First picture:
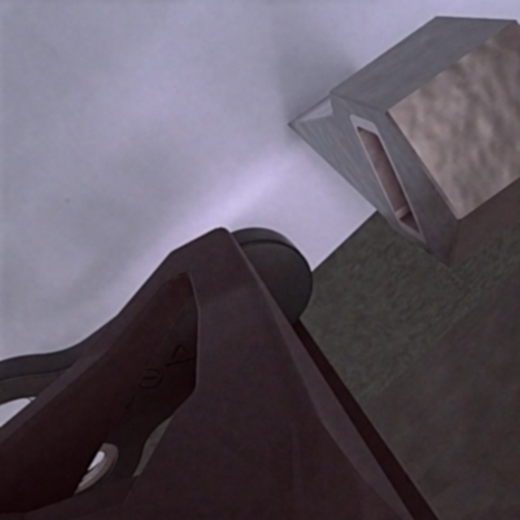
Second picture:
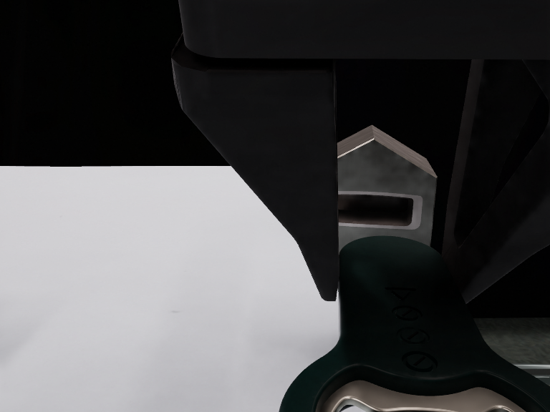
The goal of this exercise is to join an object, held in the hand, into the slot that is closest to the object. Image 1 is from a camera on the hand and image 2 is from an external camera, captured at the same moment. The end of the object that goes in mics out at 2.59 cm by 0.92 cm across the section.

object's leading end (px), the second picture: (385, 249)
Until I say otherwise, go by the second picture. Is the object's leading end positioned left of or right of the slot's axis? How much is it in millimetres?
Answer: 3.4 mm right
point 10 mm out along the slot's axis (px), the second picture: (370, 219)
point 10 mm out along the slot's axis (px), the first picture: (351, 208)
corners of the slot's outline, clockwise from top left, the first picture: (354, 124), (378, 135), (422, 235), (398, 219)
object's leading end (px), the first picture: (299, 251)
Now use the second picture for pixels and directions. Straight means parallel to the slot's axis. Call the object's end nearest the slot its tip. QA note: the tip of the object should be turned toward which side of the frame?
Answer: Right
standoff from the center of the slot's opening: 23.6 mm
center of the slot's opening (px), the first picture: (389, 181)
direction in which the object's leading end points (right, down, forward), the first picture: [0.81, -0.59, -0.03]
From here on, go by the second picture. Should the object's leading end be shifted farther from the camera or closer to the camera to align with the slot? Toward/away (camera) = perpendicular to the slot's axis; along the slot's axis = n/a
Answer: closer
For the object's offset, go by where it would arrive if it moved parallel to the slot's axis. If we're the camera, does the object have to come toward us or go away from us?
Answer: toward us
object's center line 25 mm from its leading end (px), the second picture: (394, 292)
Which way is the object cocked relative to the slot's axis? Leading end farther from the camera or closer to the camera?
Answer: closer
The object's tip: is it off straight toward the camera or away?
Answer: Toward, by 2°.
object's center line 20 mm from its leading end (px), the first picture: (227, 304)
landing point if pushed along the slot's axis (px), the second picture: (381, 222)
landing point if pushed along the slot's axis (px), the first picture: (386, 190)
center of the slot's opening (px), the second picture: (369, 209)
